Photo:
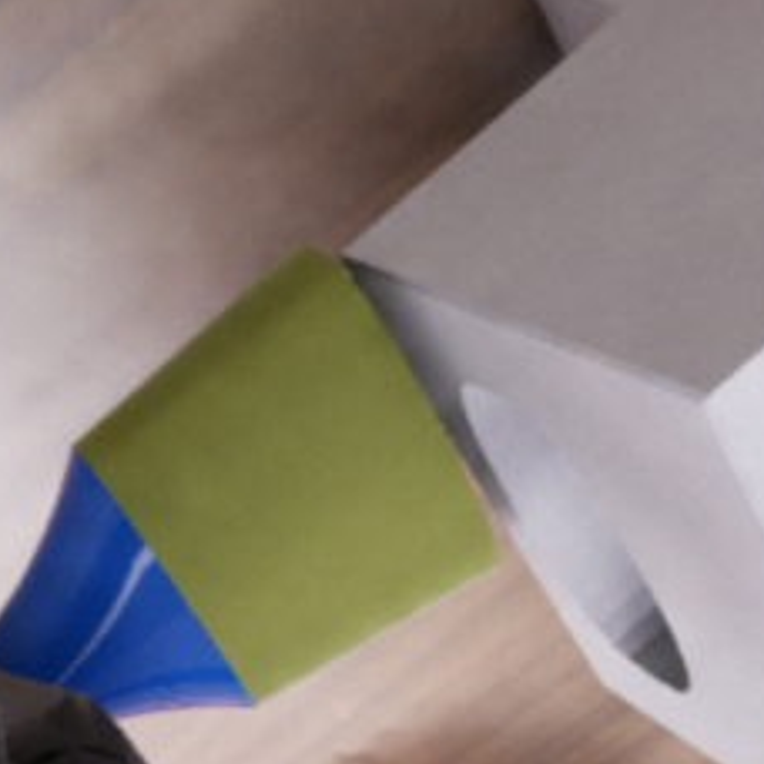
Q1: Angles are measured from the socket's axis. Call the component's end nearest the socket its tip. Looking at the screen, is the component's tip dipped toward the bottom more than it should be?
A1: Yes
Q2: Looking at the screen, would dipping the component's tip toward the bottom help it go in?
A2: No
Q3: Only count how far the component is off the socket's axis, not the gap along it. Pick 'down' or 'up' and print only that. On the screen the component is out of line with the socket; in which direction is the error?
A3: up
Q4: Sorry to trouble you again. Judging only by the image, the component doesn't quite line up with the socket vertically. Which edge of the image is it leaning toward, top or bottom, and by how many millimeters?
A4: Top, 27.9 mm
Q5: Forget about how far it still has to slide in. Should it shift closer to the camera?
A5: Yes
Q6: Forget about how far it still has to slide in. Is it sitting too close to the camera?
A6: No
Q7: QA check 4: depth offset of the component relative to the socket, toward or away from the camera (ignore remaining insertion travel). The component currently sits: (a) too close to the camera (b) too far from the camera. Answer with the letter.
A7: b
